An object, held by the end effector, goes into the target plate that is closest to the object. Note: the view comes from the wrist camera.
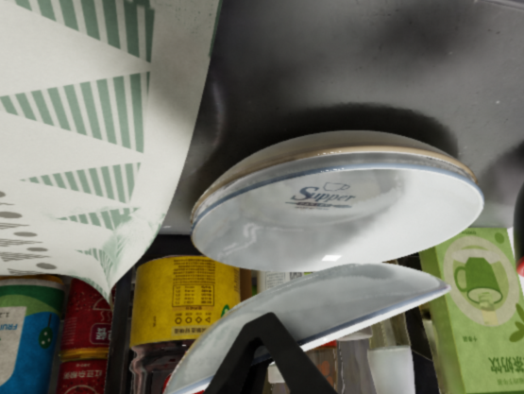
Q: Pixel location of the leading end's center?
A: (293, 293)
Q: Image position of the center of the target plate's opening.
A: (334, 235)
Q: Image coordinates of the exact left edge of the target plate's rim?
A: (201, 249)
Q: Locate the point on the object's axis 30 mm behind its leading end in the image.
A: (311, 343)
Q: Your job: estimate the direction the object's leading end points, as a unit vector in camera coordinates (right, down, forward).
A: [-0.33, -0.86, 0.39]
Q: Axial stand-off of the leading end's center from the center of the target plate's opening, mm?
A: 41.5 mm
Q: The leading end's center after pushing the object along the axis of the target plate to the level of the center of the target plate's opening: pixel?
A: (288, 228)
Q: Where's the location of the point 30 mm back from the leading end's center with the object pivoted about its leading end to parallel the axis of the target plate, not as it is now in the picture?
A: (298, 346)
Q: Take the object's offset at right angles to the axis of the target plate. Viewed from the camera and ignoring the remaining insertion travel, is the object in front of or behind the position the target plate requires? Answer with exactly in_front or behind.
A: in_front
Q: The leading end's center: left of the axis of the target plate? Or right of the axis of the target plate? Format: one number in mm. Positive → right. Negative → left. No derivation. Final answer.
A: -30.4
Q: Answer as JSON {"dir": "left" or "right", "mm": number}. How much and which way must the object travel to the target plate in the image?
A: {"dir": "right", "mm": 30.4}
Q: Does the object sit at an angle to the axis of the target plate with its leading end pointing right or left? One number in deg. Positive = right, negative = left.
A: -15
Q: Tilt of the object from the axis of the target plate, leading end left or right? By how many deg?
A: left, 15 degrees
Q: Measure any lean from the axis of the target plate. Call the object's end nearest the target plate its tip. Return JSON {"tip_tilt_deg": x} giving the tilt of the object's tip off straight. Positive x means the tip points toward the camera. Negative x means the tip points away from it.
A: {"tip_tilt_deg": 4}
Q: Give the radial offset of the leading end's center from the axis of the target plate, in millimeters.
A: 38.3 mm
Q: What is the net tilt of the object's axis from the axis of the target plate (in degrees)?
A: 15 degrees
